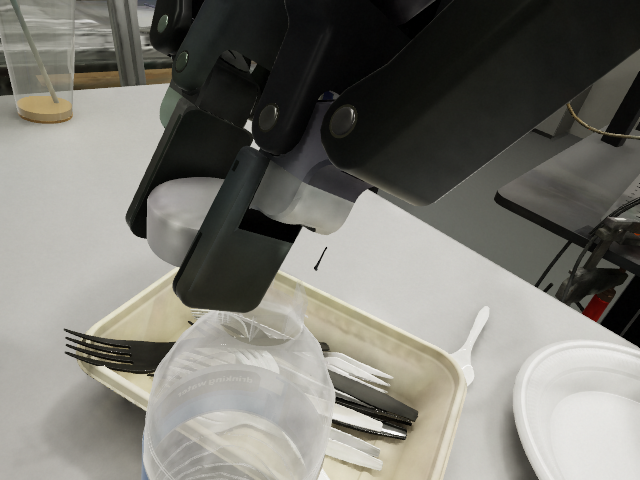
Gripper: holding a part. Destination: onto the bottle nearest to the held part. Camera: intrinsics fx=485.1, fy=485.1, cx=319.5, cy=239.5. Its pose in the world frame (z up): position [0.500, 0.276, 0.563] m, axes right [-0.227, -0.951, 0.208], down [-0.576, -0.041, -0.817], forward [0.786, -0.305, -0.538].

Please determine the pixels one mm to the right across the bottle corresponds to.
3.6
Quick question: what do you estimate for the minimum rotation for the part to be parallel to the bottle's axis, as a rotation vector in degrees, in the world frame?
[1, -3, 0]
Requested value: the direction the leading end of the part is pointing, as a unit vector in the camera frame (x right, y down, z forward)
[-0.19, 0.85, 0.49]
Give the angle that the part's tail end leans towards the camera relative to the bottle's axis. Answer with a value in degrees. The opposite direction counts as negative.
-3.3
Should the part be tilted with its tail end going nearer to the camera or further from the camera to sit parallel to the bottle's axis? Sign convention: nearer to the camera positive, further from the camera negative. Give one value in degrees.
3.3
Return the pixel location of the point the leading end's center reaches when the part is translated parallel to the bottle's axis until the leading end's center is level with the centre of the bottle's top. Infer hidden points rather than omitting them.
(203, 278)
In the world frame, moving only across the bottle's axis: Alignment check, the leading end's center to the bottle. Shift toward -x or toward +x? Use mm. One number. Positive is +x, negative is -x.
-4.7
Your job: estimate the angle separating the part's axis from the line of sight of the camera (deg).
58.3°
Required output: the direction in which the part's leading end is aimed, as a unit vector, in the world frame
[-0.06, -0.01, -1.00]
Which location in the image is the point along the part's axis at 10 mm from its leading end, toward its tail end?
(209, 207)
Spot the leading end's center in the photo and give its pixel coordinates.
(207, 241)
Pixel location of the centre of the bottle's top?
(266, 290)
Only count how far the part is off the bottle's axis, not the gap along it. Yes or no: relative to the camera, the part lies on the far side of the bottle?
Yes
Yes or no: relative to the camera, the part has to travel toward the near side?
Yes
